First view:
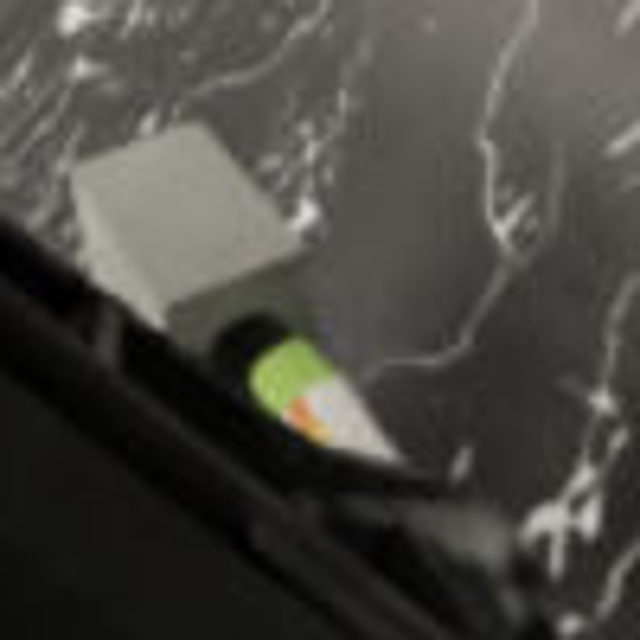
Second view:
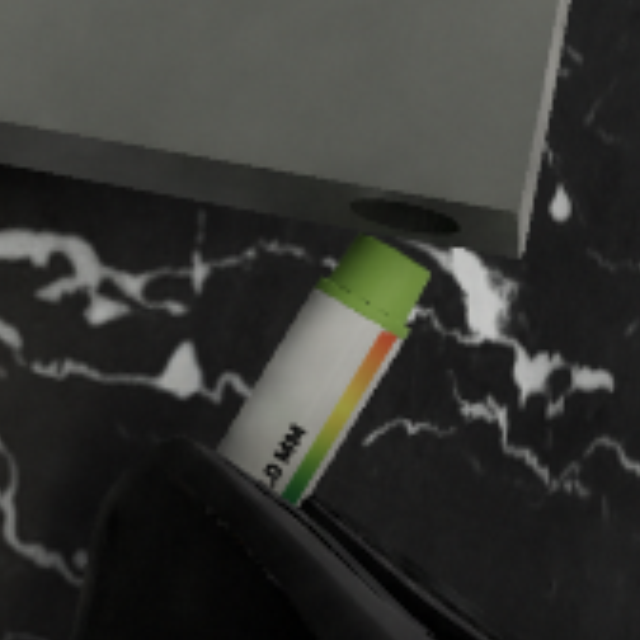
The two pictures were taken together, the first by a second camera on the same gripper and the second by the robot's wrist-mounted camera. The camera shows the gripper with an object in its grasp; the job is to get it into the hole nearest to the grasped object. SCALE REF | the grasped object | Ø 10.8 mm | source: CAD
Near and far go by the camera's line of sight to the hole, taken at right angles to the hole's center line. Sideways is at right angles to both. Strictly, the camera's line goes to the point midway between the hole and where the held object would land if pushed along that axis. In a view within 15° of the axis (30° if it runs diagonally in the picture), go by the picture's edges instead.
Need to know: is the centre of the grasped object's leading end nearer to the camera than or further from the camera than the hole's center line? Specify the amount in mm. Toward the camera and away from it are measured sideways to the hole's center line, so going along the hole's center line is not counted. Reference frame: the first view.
1.5 mm further
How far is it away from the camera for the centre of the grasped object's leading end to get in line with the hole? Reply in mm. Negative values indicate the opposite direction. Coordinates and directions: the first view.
-1.5
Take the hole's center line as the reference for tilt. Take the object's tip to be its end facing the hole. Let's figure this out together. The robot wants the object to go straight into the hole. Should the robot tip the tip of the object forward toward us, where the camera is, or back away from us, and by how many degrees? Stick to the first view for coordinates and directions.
Back away from us, 20.2 degrees.
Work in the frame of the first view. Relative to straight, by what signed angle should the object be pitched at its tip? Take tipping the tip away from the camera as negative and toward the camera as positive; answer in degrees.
-20.2°
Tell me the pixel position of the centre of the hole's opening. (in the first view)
[248, 353]
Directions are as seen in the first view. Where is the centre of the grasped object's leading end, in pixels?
[279, 362]
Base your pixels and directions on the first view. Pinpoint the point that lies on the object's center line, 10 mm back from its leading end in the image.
[322, 425]
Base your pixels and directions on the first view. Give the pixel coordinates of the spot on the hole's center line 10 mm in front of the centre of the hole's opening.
[282, 400]
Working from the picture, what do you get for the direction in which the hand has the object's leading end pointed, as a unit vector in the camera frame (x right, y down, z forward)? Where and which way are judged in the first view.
[-0.56, -0.60, 0.57]
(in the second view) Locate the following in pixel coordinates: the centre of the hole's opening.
[404, 217]
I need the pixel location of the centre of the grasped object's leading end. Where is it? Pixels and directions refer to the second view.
[395, 252]
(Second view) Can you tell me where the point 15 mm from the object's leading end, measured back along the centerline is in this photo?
[321, 375]
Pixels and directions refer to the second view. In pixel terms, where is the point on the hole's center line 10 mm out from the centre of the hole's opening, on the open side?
[384, 310]
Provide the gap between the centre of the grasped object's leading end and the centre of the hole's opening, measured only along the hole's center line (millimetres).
3.2
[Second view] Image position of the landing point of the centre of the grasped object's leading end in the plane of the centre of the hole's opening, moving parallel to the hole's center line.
[402, 223]
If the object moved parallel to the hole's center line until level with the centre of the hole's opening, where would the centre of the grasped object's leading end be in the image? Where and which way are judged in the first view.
[268, 347]
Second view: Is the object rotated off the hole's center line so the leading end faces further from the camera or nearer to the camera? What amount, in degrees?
8.4° nearer
